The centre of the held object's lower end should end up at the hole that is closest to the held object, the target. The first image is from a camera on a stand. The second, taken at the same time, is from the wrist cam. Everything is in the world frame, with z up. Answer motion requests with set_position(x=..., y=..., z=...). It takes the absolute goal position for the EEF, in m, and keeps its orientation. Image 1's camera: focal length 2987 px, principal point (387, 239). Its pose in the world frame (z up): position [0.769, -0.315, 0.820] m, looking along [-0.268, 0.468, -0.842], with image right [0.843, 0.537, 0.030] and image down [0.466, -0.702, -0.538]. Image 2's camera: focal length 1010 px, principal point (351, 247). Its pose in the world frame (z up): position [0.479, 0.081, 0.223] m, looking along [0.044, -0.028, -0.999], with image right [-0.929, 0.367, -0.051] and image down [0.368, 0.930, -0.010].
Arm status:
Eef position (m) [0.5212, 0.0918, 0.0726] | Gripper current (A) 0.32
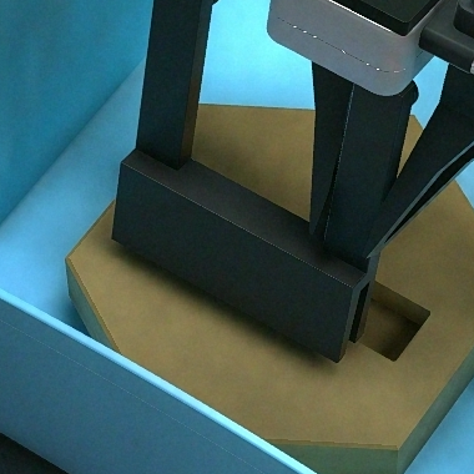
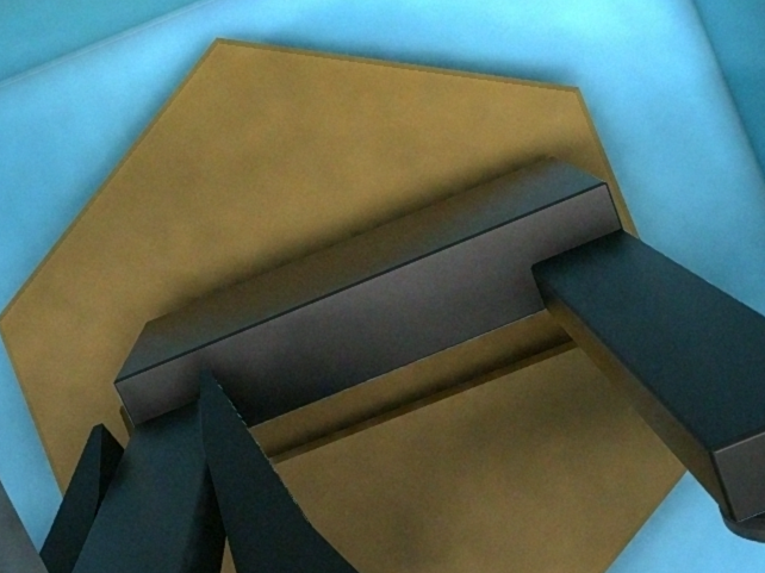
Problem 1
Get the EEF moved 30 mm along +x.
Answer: set_position(x=0.5512, y=0.0918, z=0.0726)

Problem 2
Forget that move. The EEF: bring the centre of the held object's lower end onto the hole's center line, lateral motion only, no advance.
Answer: set_position(x=0.5310, y=0.1087, z=0.0726)
